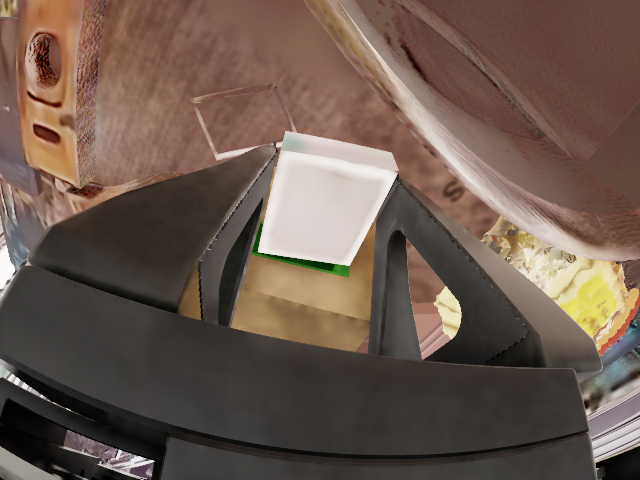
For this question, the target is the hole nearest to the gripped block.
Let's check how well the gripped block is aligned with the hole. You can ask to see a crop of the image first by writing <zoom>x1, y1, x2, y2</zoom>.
<zoom>200, 70, 430, 300</zoom>
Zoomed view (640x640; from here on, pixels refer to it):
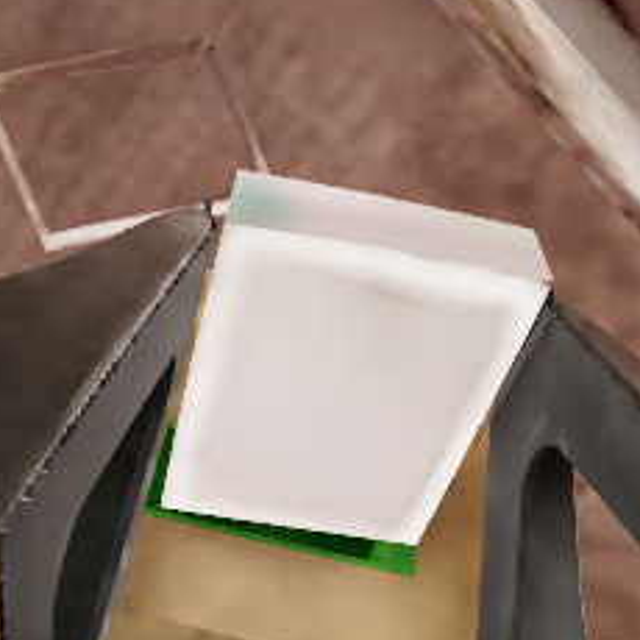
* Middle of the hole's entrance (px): [266, 496]
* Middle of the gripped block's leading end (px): [292, 494]
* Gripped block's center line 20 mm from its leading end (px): [332, 385]
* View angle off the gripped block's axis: 45 degrees
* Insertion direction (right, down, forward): [-0.28, 0.72, 0.64]
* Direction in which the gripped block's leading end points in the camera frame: [-0.27, 0.68, 0.68]
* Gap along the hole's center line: 2 mm
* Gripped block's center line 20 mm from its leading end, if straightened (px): [333, 380]
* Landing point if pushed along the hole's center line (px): [289, 504]

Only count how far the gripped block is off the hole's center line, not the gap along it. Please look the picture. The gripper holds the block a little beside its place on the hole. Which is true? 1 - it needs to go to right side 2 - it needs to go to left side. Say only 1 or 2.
2

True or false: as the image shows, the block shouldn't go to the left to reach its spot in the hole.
False

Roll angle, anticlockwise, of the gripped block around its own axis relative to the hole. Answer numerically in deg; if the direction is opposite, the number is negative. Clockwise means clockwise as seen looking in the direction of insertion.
6

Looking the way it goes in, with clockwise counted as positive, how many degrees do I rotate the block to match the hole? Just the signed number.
+6

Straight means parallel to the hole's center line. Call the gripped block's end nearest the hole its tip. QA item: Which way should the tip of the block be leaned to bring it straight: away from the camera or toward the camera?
The tip should be leaned 3° toward the camera.

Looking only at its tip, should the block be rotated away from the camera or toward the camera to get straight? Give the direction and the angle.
Toward the camera, 3°

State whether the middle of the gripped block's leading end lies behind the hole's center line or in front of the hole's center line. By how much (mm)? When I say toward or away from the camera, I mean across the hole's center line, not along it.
0 mm
